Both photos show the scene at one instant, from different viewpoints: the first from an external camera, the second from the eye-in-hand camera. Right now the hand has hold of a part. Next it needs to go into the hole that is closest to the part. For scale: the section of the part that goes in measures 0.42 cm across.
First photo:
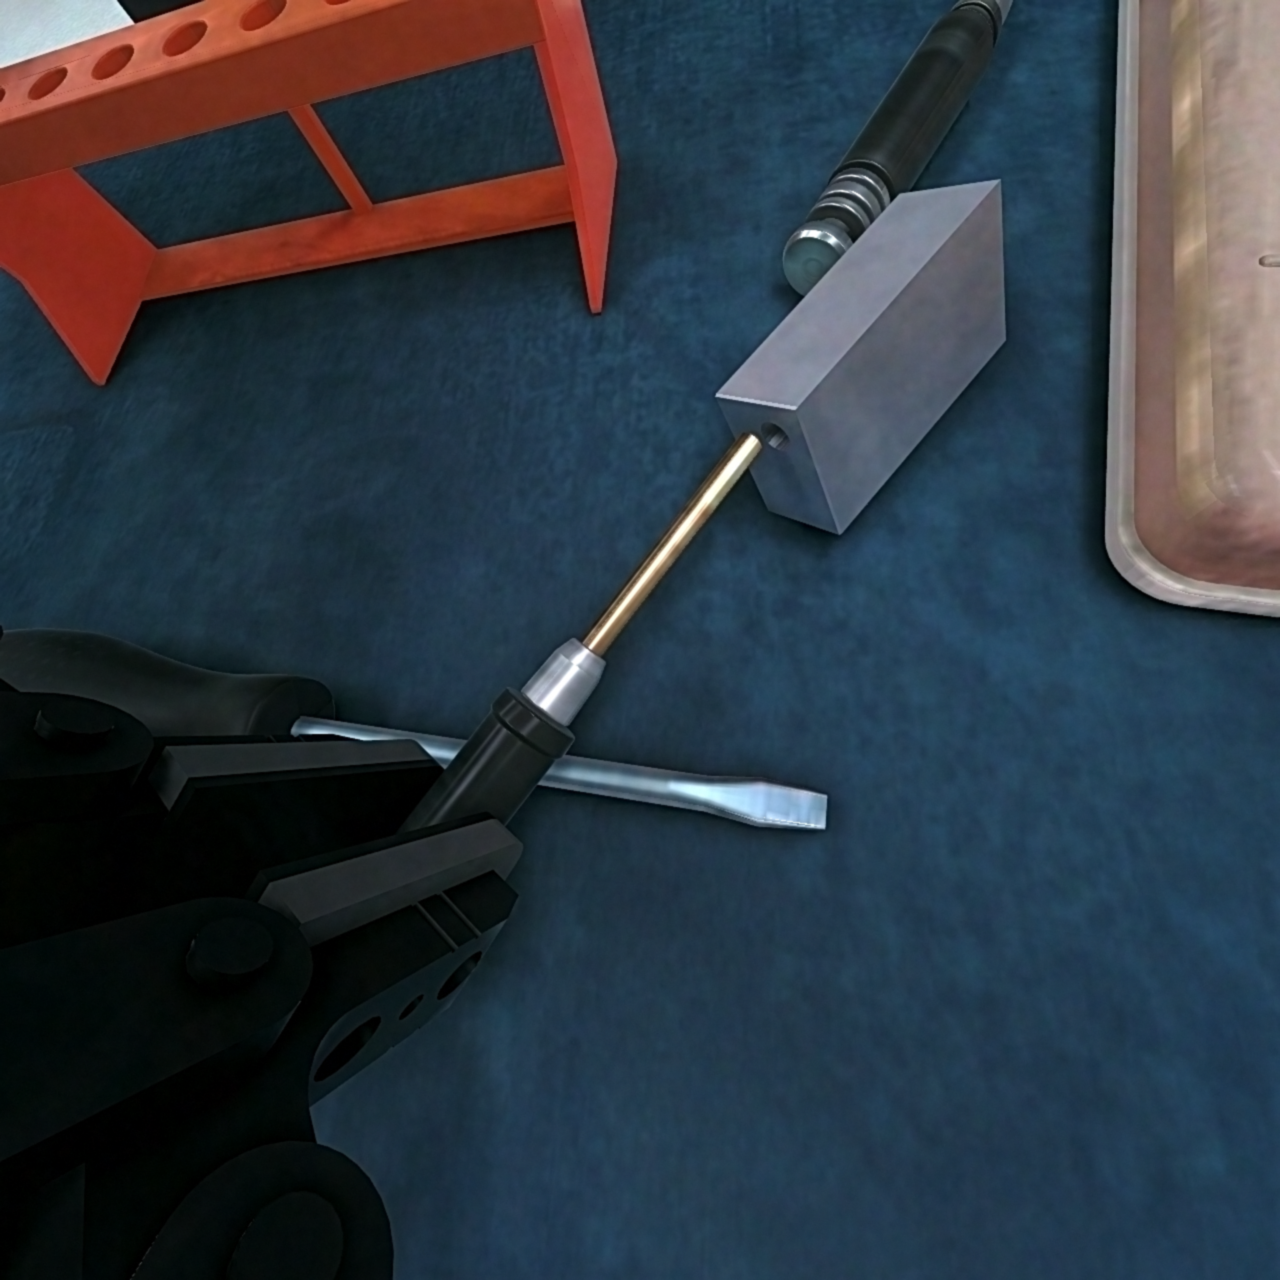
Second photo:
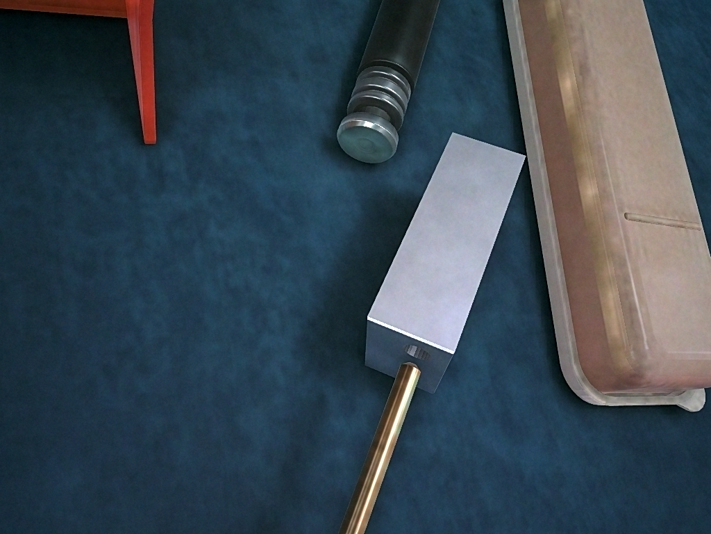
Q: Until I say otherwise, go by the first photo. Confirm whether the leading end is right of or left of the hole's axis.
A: left

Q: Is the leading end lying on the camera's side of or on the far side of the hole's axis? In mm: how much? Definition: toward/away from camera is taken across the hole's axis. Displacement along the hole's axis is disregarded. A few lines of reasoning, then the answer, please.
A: The first photo: leading end at x=754, y=437, hole at x=775, y=436
The second photo: leading end at x=412, y=364, hole at x=416, y=352
Let g be the gap along the axis, d the offset away from the first photo's camera, and s the offset to the right in the first photo
s ≈ -2.5 mm
In the first photo it looks 2.2 mm out along the axis: 0.87 g + 0.49 d + 0.01 s = 2.2
In the second photo it looks 0.0 mm across the axis (right is positive): -0.73 d + 0.68 s = 0.0
Solving: g = 3.9 mm, d = -2.3 mm
Answer: camera's side, 2.3 mm

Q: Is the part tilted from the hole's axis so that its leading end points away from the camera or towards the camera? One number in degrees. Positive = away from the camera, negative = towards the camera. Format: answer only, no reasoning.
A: -1

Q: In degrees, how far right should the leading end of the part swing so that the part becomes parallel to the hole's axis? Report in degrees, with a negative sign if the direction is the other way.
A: 4

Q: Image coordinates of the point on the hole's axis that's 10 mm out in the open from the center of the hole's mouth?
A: x=738, y=479

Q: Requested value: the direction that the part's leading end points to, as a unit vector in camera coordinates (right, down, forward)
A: [0.61, -0.79, 0.09]

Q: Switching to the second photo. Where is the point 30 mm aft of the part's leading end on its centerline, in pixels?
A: x=355, y=520

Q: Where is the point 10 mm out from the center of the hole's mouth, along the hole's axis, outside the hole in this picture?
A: x=399, y=396

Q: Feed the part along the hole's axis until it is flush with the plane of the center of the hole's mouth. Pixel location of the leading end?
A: x=419, y=346

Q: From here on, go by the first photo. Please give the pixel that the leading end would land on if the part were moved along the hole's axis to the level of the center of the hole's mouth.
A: x=769, y=420

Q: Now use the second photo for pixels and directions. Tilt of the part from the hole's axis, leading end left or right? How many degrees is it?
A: left, 2 deg

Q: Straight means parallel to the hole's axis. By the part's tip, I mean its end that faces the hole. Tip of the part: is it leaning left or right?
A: Left.
